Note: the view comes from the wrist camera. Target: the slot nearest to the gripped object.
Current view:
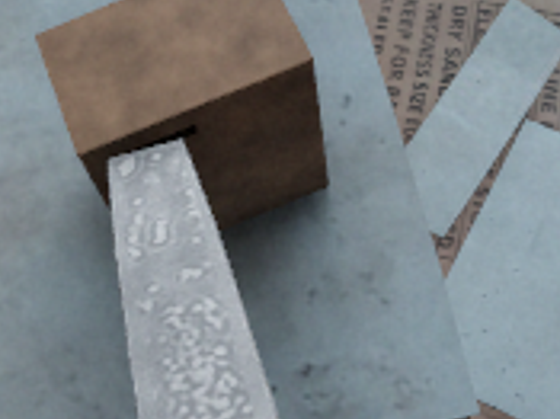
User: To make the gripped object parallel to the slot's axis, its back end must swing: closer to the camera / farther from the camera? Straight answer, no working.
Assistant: Farther

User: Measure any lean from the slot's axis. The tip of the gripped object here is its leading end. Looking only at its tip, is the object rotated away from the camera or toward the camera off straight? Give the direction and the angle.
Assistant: Away from the camera, 17.2°

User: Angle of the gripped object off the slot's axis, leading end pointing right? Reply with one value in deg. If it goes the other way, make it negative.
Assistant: 5.6

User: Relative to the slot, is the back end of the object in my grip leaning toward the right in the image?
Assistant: No

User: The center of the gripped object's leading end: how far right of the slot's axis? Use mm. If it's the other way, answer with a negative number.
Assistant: -3

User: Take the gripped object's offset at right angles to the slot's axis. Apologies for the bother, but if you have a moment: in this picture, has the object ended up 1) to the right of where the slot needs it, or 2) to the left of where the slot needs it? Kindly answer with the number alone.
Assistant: 2
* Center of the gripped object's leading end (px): (145, 153)
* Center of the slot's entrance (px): (154, 145)
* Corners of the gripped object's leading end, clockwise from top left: (105, 159), (183, 137), (186, 146), (108, 168)
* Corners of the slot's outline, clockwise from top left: (110, 158), (195, 124), (198, 132), (114, 166)
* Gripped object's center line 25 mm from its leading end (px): (163, 225)
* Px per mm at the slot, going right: 4.0
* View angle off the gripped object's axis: 42.4 deg
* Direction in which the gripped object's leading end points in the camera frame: [-0.16, -0.69, 0.70]
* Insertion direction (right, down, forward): [-0.32, -0.82, 0.47]
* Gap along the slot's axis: 3 mm
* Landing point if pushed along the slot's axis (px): (141, 142)
